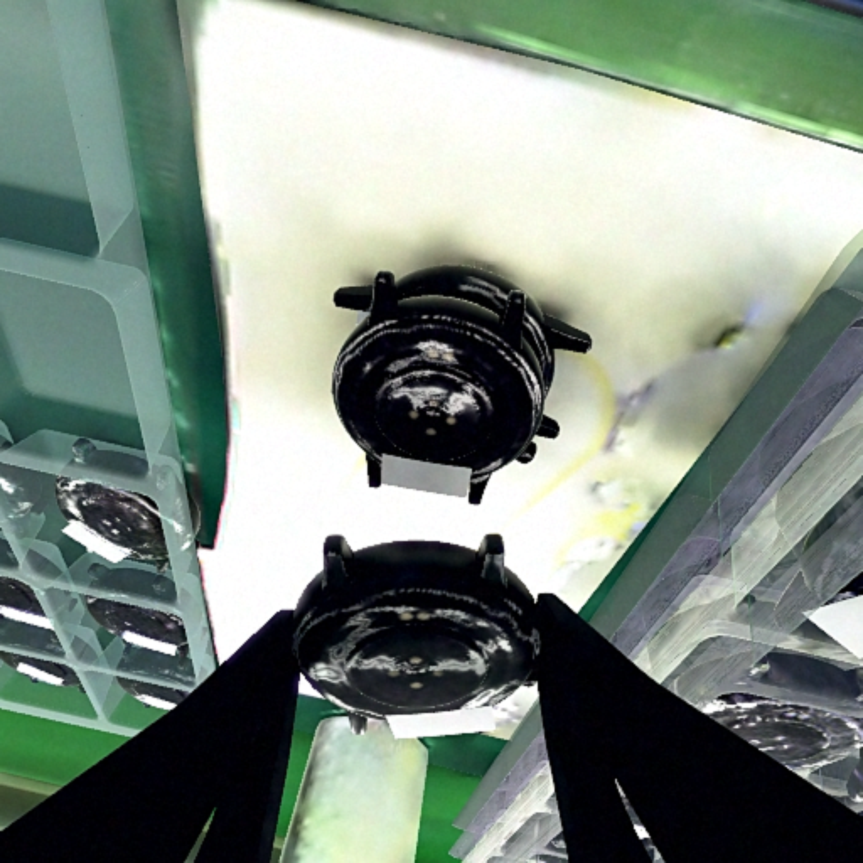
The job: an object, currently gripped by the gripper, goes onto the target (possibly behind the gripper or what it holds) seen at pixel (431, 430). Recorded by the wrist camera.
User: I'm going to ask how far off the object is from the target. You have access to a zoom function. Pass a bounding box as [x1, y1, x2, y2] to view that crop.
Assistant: [90, 270, 590, 770]
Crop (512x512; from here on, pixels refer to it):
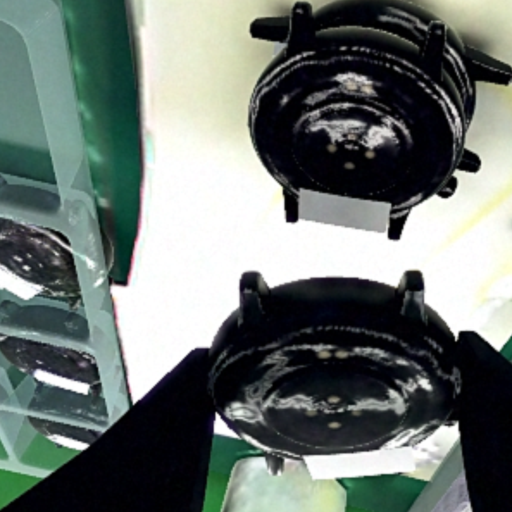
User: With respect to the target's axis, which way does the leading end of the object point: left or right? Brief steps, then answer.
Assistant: Leading end at (335, 352)
10 mm back along its center line: (334, 401)
If it were straight, that would be at (325, 403)
The difference has a component of 7.9 px right
At about 5.81 px/mm, that's 7.9 / 5.81 = 1.4 mm
Its back end leans asin(1.4 / 10) = 8° that way, so its leading end points left
Answer: left
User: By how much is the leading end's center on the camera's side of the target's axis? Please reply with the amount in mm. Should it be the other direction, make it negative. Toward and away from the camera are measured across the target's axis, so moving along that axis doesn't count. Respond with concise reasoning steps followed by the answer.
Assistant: Leading end at (335, 352), target at (350, 164)
Gap along the axis ≈ 30.8 mm
Pushed straight on, it lands at (356, 231)
Its miss has a component of 64.7 px farther from the camera
Scale that way ≈ 3.35 px/mm
Offset = 64.7 / 3.35 = 19.3 mm
Answer: -19.3
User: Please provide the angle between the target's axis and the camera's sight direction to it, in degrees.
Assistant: 41
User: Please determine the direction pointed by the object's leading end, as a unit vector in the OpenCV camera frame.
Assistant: [-0.01, -0.59, 0.81]
